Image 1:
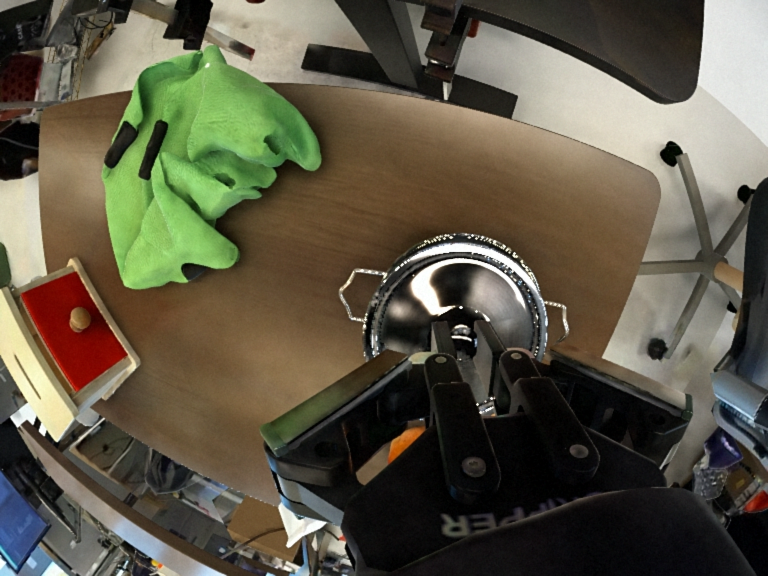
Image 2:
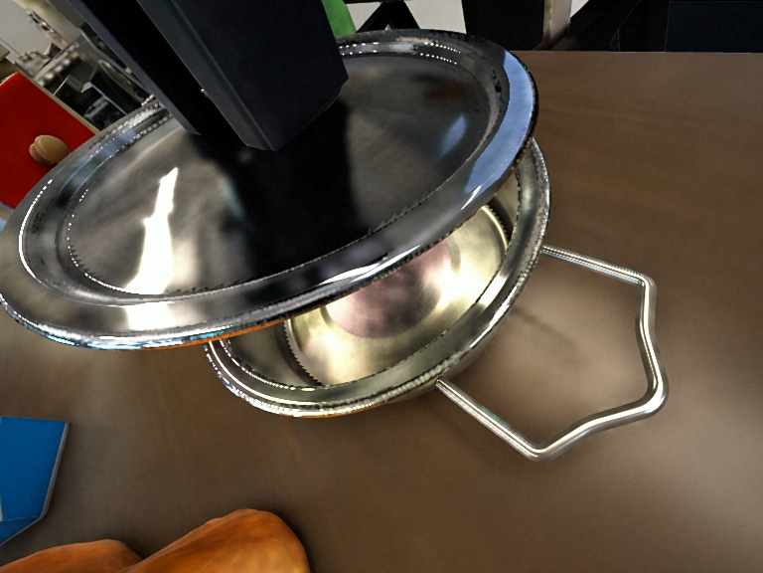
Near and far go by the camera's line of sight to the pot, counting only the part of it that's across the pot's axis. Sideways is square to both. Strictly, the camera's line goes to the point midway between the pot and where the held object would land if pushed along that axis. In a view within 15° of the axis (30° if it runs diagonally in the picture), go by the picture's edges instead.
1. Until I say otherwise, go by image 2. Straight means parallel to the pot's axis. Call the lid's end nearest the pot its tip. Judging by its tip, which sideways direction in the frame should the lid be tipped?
Right

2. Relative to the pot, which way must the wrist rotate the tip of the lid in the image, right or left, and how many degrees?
Right, 14 degrees

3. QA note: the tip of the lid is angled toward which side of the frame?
Left

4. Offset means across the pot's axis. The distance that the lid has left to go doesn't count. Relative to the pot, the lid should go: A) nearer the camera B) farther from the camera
A
